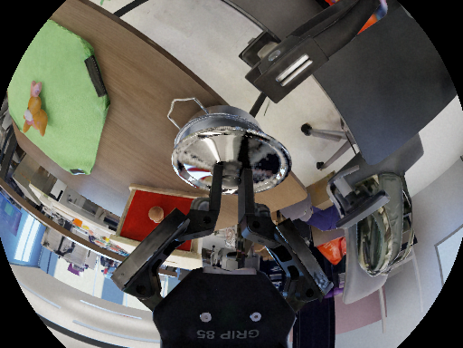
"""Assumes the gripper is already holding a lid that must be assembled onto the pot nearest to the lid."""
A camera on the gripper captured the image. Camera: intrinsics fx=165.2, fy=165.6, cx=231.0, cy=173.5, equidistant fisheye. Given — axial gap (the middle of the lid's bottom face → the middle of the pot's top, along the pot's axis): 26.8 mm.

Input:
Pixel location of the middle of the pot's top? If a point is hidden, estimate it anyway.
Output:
[221, 157]
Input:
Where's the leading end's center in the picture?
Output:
[231, 168]
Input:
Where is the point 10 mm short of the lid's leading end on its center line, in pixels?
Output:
[230, 178]
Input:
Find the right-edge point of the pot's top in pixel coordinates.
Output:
[270, 161]
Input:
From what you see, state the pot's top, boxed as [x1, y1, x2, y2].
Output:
[174, 114, 271, 186]
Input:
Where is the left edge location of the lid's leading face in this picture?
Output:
[180, 164]
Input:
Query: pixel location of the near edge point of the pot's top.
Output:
[224, 113]
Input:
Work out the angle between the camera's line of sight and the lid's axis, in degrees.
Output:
58 degrees
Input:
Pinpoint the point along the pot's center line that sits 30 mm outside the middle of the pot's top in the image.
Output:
[219, 180]
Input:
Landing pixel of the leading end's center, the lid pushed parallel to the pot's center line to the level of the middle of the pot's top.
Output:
[232, 147]
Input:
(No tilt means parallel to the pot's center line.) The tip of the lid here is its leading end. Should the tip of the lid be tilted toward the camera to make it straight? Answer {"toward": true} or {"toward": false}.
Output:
{"toward": false}
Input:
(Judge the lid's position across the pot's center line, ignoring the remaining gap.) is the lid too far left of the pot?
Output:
no
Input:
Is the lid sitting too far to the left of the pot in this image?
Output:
No
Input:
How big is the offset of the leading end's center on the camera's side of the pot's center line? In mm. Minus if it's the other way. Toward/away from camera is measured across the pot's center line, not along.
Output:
14.4
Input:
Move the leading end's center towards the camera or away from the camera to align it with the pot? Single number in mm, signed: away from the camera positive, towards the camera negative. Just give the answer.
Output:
14.4
